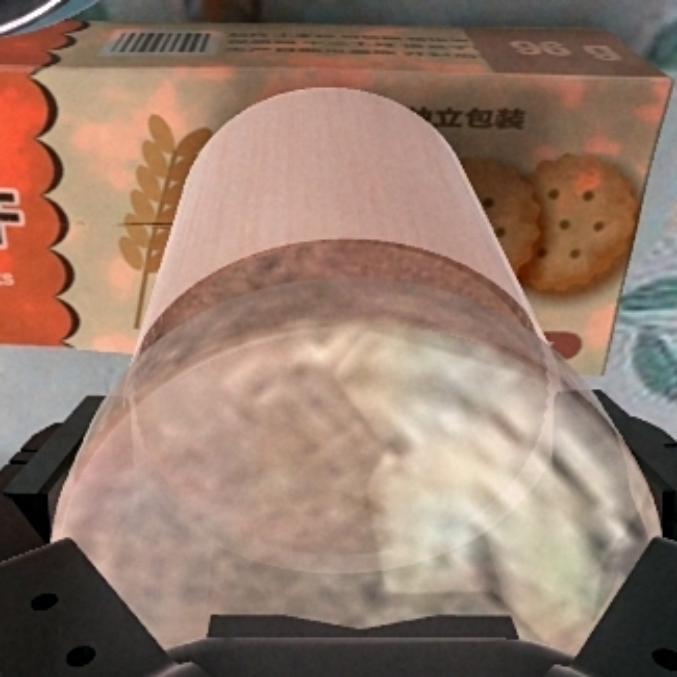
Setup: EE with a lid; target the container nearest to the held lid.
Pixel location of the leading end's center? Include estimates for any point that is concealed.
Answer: (347, 530)

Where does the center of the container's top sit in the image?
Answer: (339, 416)

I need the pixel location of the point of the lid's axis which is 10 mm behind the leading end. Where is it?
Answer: (350, 584)

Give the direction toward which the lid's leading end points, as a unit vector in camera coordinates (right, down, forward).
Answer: [0.04, -0.30, 0.95]

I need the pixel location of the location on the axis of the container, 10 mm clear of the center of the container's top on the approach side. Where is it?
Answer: (343, 459)

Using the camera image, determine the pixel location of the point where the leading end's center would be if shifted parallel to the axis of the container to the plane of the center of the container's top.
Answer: (337, 399)

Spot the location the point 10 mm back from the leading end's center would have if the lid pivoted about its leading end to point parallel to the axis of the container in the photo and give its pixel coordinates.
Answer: (351, 592)

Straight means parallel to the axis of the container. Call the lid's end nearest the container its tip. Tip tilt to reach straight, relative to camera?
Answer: 8.6° toward the camera.

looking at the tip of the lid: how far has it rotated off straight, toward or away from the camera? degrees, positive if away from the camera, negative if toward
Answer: +8.6°

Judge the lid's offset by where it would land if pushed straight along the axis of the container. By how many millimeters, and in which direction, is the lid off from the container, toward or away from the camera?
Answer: 4.1 mm toward the camera

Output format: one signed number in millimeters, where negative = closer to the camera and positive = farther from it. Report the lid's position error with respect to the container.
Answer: -4.1
